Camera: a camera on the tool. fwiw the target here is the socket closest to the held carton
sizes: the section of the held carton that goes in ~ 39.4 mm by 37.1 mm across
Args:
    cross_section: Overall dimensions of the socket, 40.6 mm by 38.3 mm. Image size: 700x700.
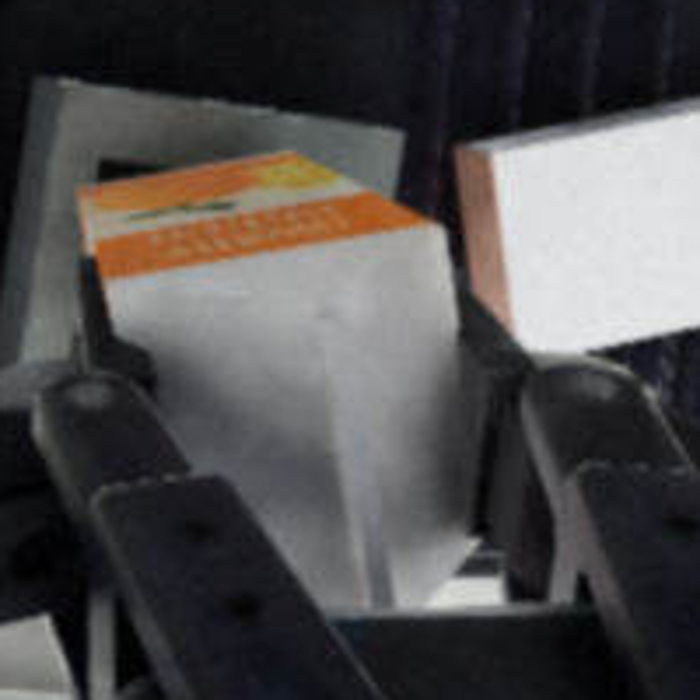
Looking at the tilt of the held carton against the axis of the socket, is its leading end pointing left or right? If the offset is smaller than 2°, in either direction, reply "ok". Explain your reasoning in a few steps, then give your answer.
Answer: Leading end at (200, 268)
50 mm back along its center line: (253, 343)
If it were straight, that would be at (303, 339)
The difference has a component of 48.9 px left
At about 6.97 px/mm, that's 48.9 / 6.97 = 7.0 mm
Its rear end leans asin(7.0 / 50) = 8° that way, so its leading end points right
Answer: right
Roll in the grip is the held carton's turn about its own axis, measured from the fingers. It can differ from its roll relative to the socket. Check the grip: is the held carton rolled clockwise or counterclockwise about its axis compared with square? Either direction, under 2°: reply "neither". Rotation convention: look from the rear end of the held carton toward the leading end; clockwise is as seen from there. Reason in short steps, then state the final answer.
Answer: Across its leading end, its midline runs from (92, 287) to (308, 250)
Square in the fingers, that would run from (91, 271) to (309, 266)
So it's rolled about 9° counterclockwise
Answer: counterclockwise
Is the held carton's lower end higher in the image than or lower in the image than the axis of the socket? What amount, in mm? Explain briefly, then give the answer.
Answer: Leading end at (200, 268), socket at (188, 273)
Gap along the axis ≈ 8.3 mm
Pushed straight in, it lands at (187, 260)
Its miss has a component of 12.9 px toward the top of the picture
Scale that way ≈ 5.27 px/mm
Offset = 12.9 / 5.27 = 2.4 mm
Answer: 2.4 mm higher
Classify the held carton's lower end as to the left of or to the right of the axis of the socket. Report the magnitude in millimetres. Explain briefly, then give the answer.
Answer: Leading end at (200, 268), socket at (188, 273)
Gap along the axis ≈ 8.3 mm
Pushed straight in, it lands at (187, 260)
Its miss has a component of 1.7 px left
Scale that way ≈ 5.21 px/mm
Offset = 1.7 / 5.21 = 0.3 mm
Answer: 0.3 mm left
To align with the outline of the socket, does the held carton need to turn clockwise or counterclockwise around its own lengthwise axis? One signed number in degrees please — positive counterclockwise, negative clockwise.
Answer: -19
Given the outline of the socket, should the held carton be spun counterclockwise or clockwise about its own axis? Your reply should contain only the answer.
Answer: clockwise
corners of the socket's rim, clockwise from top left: (99, 157), (308, 186), (275, 384), (68, 360)
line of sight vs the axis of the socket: 20°
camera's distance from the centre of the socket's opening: 22.8 cm
